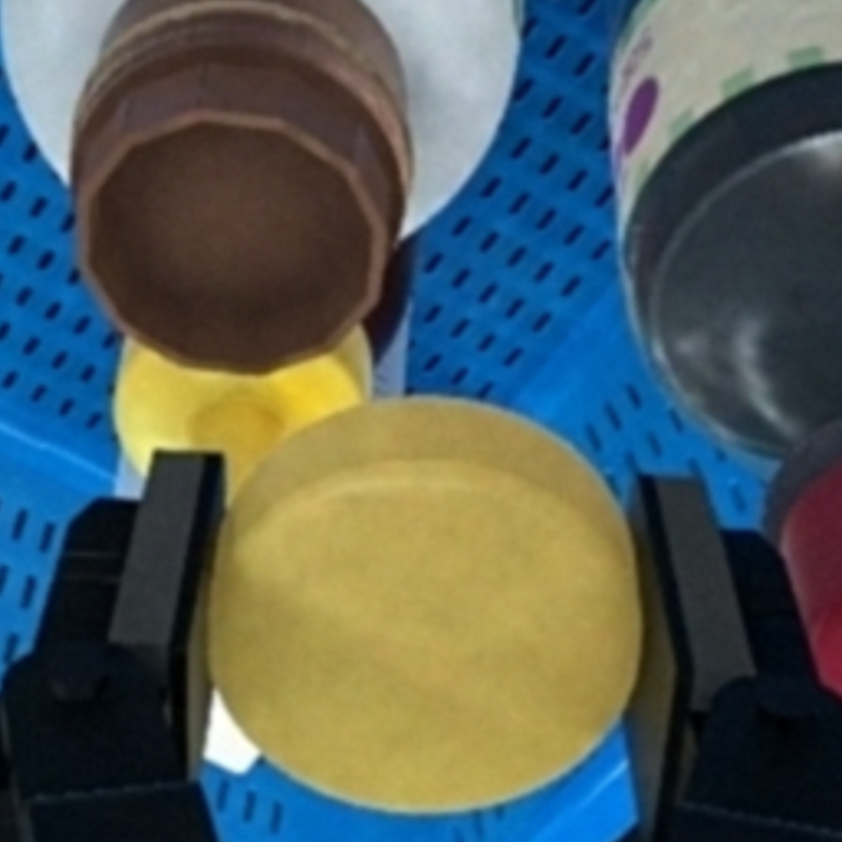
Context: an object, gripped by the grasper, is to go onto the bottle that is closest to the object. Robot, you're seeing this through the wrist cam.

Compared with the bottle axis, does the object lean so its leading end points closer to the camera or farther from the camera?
Farther

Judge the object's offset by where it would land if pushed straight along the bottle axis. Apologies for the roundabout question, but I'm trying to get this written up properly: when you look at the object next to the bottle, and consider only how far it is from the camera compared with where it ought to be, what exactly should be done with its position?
Move it closer to the camera

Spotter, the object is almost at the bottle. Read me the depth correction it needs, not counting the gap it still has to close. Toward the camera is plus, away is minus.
+5 mm

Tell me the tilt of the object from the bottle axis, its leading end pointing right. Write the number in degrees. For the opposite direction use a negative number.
1

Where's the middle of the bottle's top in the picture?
[230, 249]

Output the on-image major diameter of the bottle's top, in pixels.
315

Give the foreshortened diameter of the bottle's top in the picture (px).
261

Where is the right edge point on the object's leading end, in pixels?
[631, 588]

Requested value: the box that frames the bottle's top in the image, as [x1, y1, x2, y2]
[74, 110, 386, 375]

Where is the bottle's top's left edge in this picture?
[72, 235]

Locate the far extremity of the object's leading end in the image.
[406, 731]

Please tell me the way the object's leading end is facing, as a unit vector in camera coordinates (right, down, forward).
[0.00, -0.60, 0.80]

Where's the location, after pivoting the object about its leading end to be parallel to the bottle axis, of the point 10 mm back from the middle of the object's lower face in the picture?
[423, 642]

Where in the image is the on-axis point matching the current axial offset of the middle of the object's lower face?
[193, 516]

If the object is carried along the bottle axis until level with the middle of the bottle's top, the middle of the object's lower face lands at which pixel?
[429, 301]
